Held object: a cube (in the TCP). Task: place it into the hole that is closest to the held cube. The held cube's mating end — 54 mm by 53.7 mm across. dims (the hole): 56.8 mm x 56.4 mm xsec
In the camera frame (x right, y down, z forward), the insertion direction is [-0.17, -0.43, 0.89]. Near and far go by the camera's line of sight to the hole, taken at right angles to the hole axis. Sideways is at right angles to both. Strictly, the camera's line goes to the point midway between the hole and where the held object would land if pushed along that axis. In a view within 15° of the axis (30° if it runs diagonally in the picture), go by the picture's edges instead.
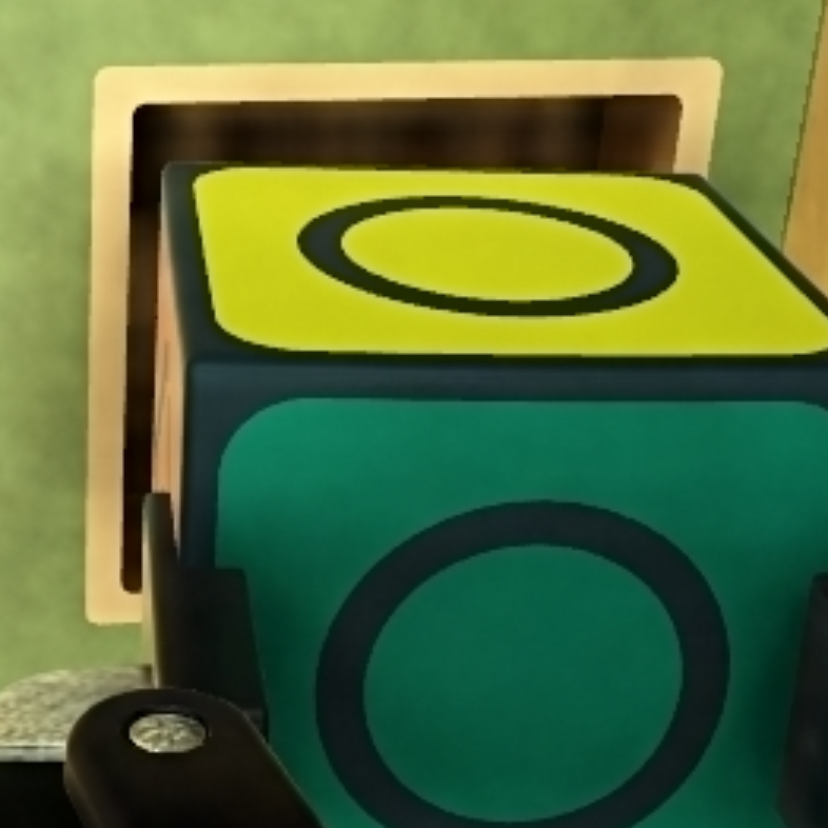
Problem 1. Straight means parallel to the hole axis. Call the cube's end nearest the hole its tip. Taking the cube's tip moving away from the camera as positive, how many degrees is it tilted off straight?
8°

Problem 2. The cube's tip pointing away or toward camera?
away
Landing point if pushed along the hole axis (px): [397, 379]

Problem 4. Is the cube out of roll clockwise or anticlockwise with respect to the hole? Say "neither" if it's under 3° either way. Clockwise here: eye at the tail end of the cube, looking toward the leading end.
neither
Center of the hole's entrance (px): [393, 353]

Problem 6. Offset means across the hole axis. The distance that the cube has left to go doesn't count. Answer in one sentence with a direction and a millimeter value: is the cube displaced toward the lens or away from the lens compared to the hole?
It is displaced 3.1 mm away from the lens.
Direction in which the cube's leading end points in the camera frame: [-0.06, -0.34, 0.94]
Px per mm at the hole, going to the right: 9.5

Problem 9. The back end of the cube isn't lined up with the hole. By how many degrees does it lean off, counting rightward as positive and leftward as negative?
-3°

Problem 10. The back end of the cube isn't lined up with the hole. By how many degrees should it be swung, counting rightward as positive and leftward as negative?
+3°
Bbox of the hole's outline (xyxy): [120, 93, 686, 595]
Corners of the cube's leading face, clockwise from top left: [160, 158], [706, 170], [648, 648], [146, 645]
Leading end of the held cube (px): [417, 416]
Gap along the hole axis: 8.2 mm
